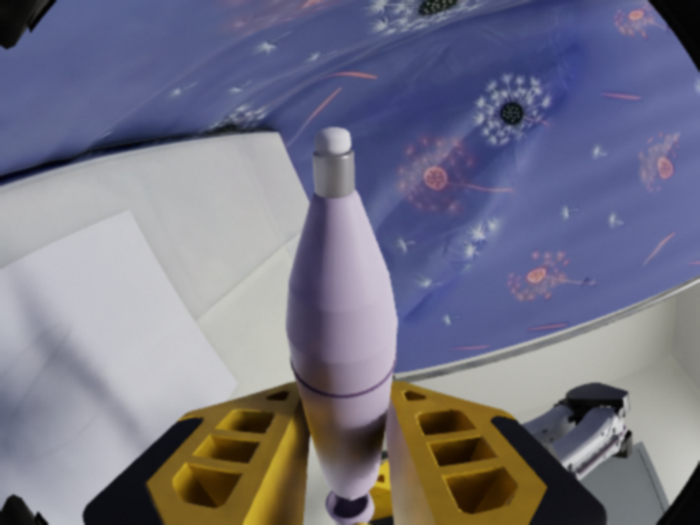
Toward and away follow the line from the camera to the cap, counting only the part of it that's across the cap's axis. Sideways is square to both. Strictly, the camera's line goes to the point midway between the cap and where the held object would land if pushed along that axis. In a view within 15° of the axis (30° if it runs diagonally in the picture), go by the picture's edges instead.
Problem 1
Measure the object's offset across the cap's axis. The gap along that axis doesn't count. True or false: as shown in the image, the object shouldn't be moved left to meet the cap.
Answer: False

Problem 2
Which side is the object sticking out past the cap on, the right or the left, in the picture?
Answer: right

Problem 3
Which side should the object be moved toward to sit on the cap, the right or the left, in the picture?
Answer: left

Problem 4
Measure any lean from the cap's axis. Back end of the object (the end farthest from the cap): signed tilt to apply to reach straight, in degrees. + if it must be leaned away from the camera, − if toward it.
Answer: 12.8°

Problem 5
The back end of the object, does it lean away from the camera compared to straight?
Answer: No

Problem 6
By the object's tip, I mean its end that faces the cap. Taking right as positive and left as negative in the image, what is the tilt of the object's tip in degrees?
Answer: -4.6°

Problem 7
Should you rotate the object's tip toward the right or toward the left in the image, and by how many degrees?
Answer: Toward the right, 4.6°
